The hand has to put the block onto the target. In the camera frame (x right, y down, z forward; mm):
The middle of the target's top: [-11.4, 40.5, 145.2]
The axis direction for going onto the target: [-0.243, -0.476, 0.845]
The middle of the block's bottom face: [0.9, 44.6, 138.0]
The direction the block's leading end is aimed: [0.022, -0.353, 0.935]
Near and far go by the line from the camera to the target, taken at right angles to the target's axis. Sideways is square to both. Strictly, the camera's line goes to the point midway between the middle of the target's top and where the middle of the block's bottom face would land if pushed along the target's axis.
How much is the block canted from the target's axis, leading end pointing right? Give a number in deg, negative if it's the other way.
+13
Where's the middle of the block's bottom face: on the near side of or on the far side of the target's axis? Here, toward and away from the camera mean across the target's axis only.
Far side
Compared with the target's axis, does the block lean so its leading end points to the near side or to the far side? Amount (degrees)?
12° to the far side
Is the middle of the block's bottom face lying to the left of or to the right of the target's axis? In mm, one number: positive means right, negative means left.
+10
